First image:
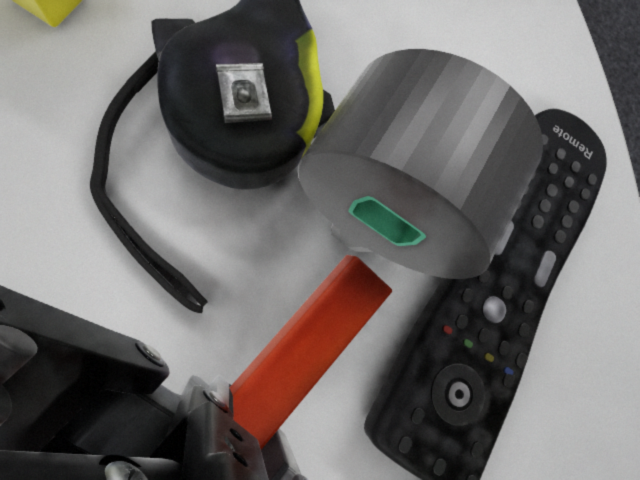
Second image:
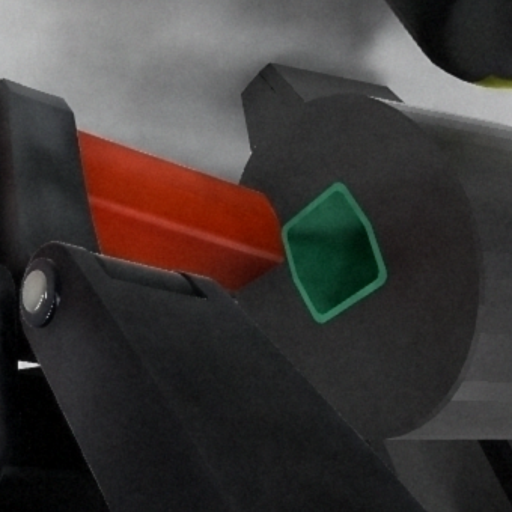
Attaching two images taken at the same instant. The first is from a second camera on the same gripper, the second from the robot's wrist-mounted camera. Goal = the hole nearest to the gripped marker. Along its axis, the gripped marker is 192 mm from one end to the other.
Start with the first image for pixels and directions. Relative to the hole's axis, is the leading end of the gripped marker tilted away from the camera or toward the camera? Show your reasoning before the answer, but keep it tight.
If it were straight, the gripped marker would be seen about 76° from end-on
It's seen about 78° from end-on
Its rear end leans 78 - 76 = 2° away from the camera, so its leading end points toward the camera
Answer: Toward
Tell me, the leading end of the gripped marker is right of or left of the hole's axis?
Right
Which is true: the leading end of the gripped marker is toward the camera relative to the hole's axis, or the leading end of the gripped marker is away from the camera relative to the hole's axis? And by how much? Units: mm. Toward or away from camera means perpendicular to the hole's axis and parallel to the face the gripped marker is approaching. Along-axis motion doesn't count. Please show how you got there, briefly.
The first image: leading end at [367, 273], hole at [384, 223]
The second image: leading end at [248, 242], hole at [329, 252]
Let g be the gap along the axis, d the offset away from the first image's camera, and s the offset to the right in the first image
s ≈ 3.7 mm
In the first image it looks 18.2 mm out along the axis: 0.93 g + 0.37 d - 0.01 s = 18.2
In the second image it looks -0.3 mm across the axis (down is positive): -0.7 d + 0.71 s = -0.3
Solving: g = 17.9 mm, d = 4.2 mm
Answer: Away, 4.2 mm
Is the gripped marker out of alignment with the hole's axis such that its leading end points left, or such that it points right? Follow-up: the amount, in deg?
Right, 10°
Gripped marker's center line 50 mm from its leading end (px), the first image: [270, 387]
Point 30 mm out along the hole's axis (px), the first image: [342, 295]
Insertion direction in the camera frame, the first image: [0.52, -0.82, 0.26]
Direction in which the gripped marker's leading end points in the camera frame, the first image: [0.66, -0.73, 0.20]
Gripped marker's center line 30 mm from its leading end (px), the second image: [144, 209]
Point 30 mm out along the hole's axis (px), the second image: [220, 240]
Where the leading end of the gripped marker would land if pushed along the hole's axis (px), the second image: [311, 248]
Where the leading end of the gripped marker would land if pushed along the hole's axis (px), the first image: [391, 232]
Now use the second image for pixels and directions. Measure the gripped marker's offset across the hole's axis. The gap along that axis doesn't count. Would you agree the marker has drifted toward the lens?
No
